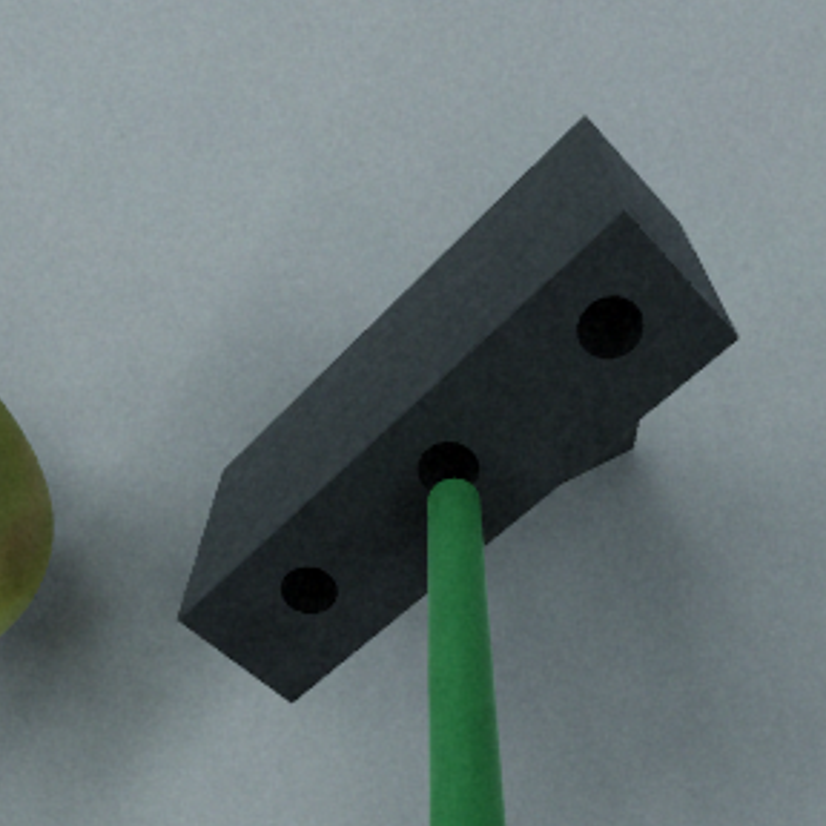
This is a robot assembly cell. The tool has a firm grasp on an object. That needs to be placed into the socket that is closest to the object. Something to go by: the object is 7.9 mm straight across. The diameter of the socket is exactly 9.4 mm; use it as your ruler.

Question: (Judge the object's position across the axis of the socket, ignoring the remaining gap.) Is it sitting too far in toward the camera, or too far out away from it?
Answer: Too far out away from it

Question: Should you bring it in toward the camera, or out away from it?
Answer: In toward the camera

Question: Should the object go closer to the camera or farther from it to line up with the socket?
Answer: Closer

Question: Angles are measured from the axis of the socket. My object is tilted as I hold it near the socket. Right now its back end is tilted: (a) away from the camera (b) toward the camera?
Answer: b

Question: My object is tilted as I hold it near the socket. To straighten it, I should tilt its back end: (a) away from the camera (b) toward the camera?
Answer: a

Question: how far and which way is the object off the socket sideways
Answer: 1 mm right
